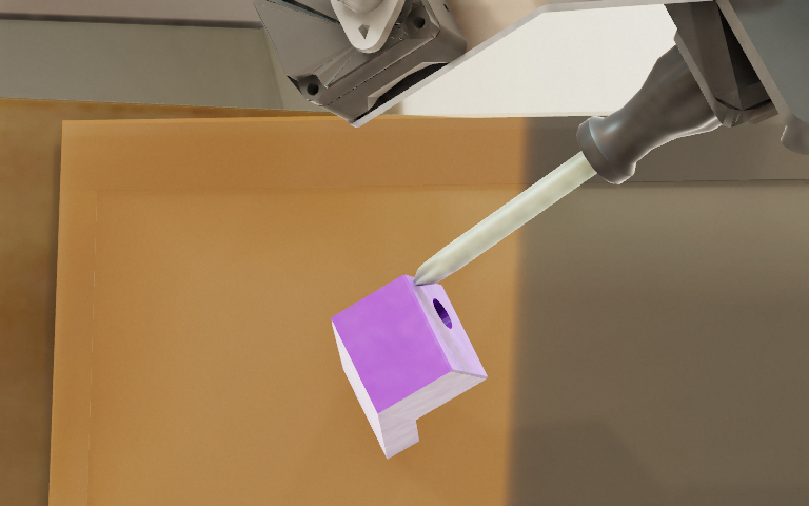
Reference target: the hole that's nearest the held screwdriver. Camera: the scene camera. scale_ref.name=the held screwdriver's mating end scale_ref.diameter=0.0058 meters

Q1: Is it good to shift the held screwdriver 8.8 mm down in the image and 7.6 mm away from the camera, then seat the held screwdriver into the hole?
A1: No. Swing the held screwdriver's back end 4° down in the image and 10° away from the camera, pivoting on its leading end. Then make that move, and slide it straight in.
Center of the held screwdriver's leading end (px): (415, 283)
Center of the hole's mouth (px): (442, 313)
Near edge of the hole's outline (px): (438, 316)
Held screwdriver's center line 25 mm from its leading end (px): (501, 223)
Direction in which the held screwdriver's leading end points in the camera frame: [-0.74, 0.52, 0.42]
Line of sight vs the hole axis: 75°
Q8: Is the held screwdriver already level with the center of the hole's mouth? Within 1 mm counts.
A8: Yes
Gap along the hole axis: 0.2 mm
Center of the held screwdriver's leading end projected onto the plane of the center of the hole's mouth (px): (414, 284)
